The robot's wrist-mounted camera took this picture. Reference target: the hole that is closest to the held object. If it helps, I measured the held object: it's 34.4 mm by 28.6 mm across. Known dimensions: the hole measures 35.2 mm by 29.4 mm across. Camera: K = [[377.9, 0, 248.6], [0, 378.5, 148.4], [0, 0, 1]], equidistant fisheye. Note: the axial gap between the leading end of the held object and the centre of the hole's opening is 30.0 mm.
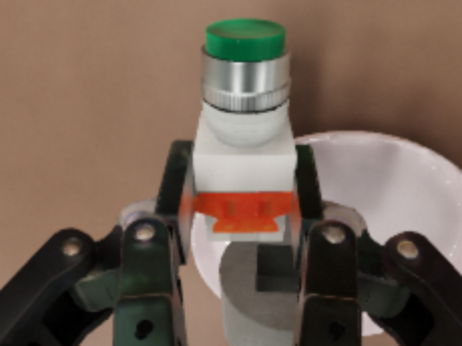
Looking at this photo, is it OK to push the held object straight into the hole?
No. Roll the held object 5° clockwise, as seen from its back end. Shift the held object 0.0225 m to the right and 0.0078 m away from the viewer. Then slide it straight in.
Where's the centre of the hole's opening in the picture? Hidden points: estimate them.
(293, 267)
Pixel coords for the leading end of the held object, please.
(244, 232)
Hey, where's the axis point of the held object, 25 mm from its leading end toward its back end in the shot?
(245, 184)
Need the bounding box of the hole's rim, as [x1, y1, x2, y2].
[254, 243, 333, 293]
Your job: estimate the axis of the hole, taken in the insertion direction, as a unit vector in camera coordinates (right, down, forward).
[-0.01, 0.84, 0.55]
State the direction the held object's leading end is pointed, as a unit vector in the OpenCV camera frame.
[-0.01, 0.83, 0.56]
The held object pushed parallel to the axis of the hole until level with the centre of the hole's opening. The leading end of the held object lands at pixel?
(244, 277)
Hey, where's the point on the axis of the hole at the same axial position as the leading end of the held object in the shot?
(300, 222)
